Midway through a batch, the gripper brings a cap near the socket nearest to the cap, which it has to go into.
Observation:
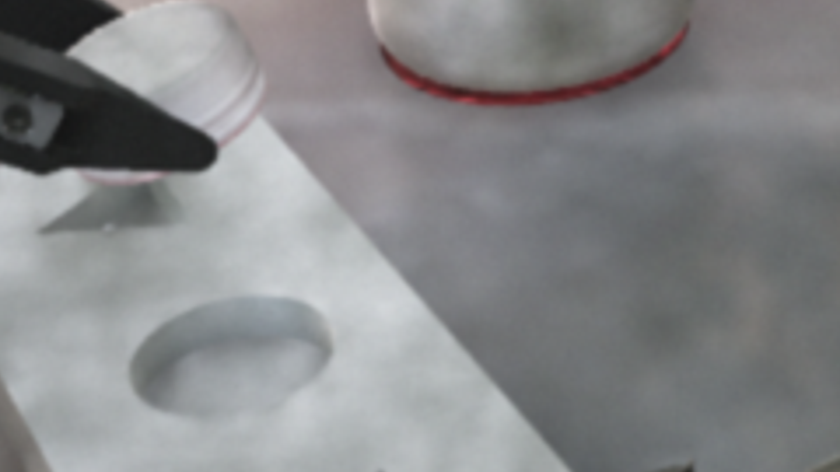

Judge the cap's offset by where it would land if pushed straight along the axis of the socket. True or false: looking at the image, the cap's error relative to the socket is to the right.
False
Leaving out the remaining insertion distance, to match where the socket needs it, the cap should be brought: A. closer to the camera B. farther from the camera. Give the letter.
A
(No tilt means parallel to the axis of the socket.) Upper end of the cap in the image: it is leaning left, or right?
left
